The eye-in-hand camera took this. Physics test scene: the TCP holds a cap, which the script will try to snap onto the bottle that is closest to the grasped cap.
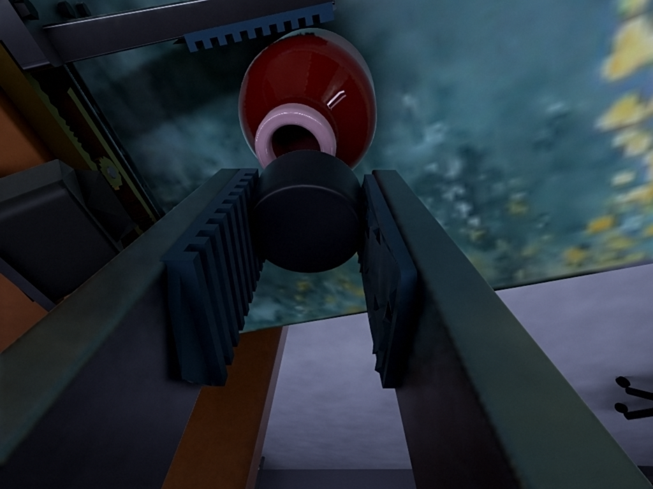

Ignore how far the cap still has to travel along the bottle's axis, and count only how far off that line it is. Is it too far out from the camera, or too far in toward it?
Too far out from the camera, 4 mm.

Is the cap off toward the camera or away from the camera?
away from the camera

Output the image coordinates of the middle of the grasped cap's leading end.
(309, 199)

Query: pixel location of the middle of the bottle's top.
(293, 153)

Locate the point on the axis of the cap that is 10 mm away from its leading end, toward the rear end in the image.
(306, 223)

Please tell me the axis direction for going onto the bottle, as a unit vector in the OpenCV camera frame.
[0.09, -0.65, 0.76]

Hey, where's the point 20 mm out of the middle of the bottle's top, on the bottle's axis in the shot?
(278, 191)

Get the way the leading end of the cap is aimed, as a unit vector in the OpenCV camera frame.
[0.01, -0.67, 0.75]

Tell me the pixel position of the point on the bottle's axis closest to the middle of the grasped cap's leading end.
(284, 175)

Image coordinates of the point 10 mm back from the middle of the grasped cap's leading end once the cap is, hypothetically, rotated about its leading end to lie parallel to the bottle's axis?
(303, 223)

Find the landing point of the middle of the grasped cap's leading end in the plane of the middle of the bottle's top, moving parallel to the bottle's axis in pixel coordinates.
(315, 174)
